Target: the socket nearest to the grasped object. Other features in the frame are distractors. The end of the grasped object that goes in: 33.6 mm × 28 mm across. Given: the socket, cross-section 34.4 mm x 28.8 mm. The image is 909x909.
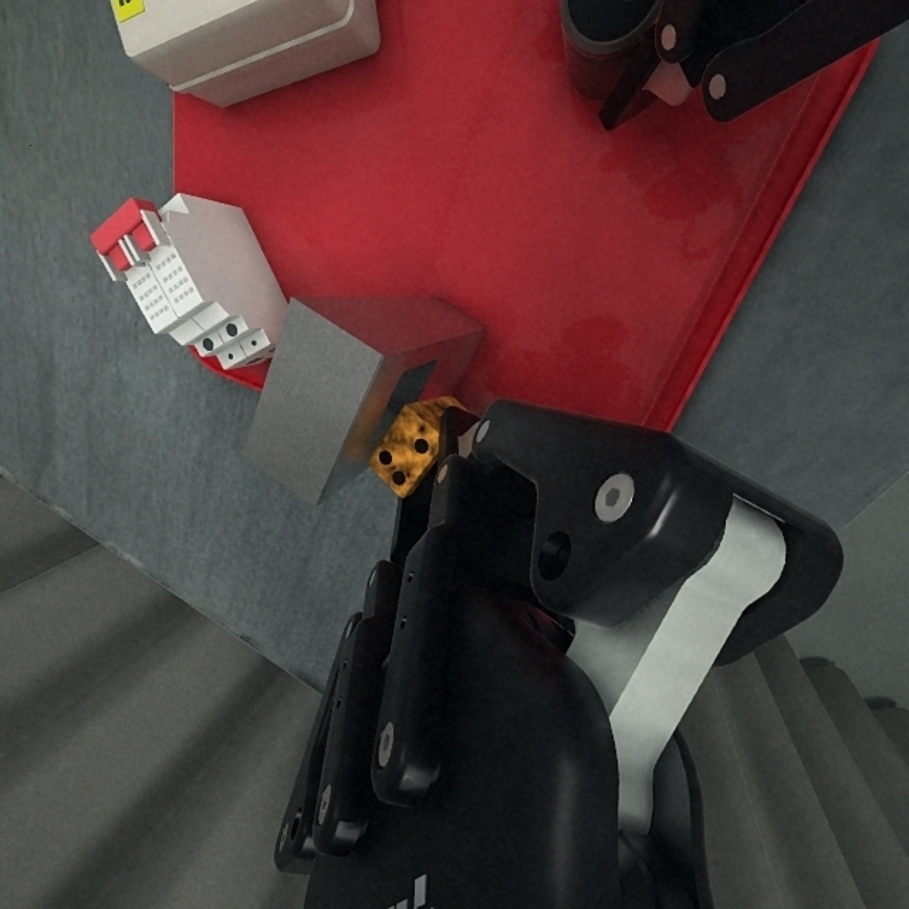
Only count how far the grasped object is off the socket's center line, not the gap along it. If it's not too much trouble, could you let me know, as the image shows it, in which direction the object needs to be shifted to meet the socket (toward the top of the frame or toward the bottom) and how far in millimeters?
Toward the top of the frame, 7.6 mm
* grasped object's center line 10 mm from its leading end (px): x=429, y=445
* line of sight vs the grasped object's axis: 72°

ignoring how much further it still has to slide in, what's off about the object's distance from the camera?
it's too far

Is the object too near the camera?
No
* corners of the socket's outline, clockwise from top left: x=402, y=372, x=439, y=357, x=408, y=419, x=367, y=445
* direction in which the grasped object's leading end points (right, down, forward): [-0.71, -0.67, 0.20]
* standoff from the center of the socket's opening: 5.7 mm
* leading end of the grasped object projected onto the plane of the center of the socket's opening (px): x=397, y=418

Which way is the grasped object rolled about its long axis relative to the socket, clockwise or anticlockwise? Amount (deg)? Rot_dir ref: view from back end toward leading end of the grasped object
0°

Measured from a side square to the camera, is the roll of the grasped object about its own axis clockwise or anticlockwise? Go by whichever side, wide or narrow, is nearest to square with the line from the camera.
anticlockwise

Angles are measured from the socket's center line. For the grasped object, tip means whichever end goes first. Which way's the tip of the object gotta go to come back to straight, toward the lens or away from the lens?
Toward

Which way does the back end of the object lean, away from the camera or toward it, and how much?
Toward the camera, 7 degrees.
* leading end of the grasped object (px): x=410, y=427
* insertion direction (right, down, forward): [-0.84, -0.54, 0.08]
